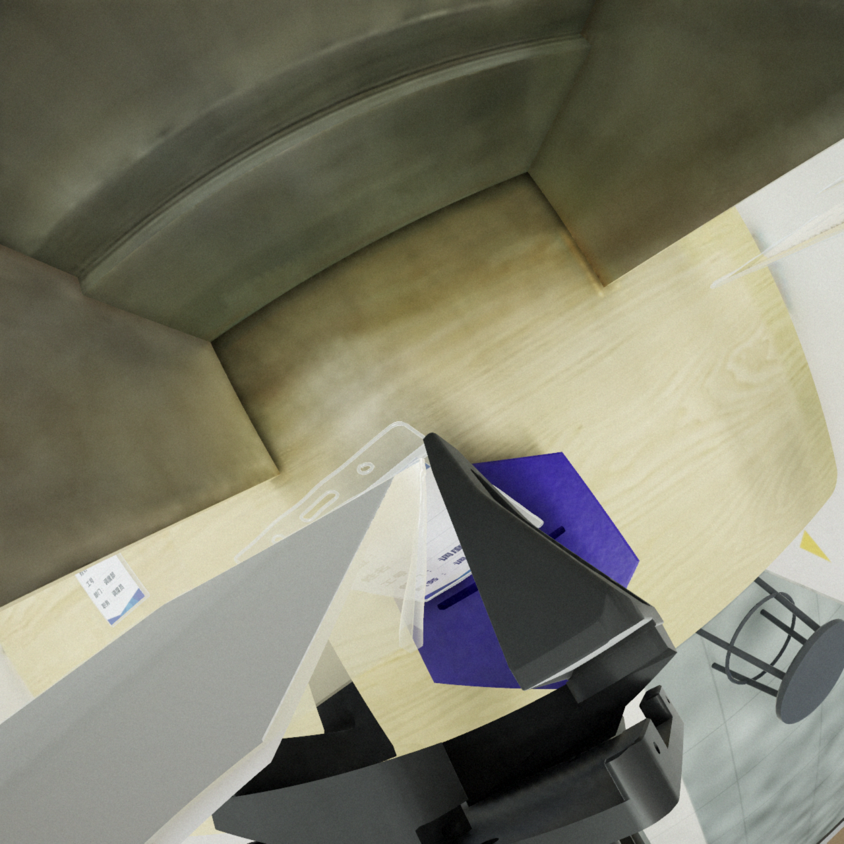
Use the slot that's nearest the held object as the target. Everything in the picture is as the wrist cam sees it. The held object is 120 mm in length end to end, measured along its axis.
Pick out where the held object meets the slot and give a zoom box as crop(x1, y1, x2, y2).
crop(280, 360, 680, 760)
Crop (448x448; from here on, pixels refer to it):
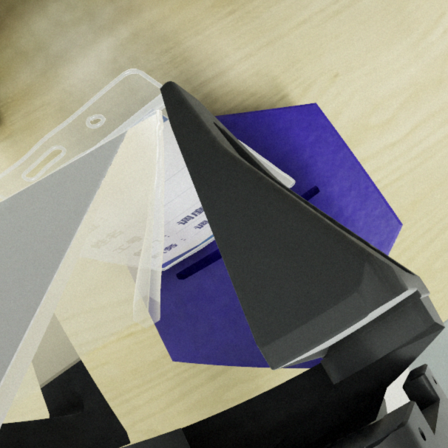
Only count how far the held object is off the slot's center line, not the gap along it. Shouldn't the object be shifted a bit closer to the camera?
Yes
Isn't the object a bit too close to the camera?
No
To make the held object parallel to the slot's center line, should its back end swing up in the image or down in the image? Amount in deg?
down, 1 degree
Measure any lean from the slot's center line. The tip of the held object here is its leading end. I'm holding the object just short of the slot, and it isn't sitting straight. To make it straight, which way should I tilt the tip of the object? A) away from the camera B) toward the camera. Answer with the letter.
A
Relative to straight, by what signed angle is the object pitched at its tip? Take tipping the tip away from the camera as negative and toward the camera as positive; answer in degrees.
+8°
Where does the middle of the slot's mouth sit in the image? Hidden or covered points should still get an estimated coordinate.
[246, 236]
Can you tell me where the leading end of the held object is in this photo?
[227, 230]
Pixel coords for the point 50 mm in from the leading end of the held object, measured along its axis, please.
[169, 210]
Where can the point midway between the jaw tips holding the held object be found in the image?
[74, 173]
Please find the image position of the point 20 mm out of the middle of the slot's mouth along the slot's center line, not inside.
[233, 233]
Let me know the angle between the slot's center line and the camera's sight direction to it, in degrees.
17 degrees
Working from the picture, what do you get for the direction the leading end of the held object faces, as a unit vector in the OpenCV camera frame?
[0.54, 0.42, 0.73]
